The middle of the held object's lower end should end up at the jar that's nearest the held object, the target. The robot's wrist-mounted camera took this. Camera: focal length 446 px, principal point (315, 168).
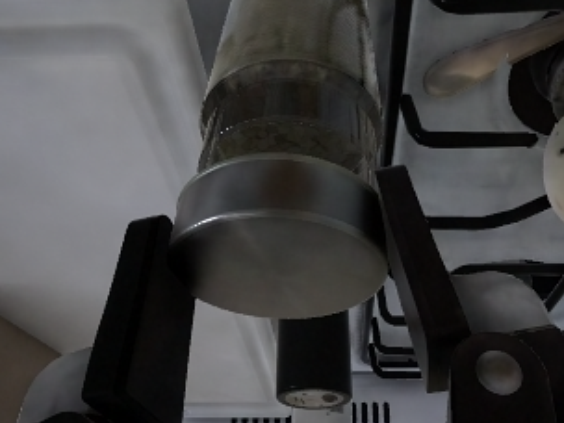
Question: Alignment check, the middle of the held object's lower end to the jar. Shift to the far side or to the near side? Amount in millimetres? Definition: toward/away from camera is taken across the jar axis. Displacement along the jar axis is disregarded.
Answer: 8.2 mm to the near side

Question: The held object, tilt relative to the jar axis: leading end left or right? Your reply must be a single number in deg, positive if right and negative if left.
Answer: 0

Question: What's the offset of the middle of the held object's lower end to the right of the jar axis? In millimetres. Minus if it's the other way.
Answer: -0.9

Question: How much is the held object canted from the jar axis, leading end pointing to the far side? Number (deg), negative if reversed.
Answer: -1
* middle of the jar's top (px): (288, 184)
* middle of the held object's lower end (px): (282, 220)
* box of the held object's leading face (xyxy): [177, 150, 385, 269]
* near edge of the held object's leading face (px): (286, 150)
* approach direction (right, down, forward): [0.01, -0.74, 0.67]
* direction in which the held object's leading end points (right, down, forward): [0.02, -0.76, 0.65]
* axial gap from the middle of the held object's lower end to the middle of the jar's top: 3.7 mm
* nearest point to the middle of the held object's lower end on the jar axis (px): (287, 197)
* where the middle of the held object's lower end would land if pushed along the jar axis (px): (283, 207)
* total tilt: 1 deg
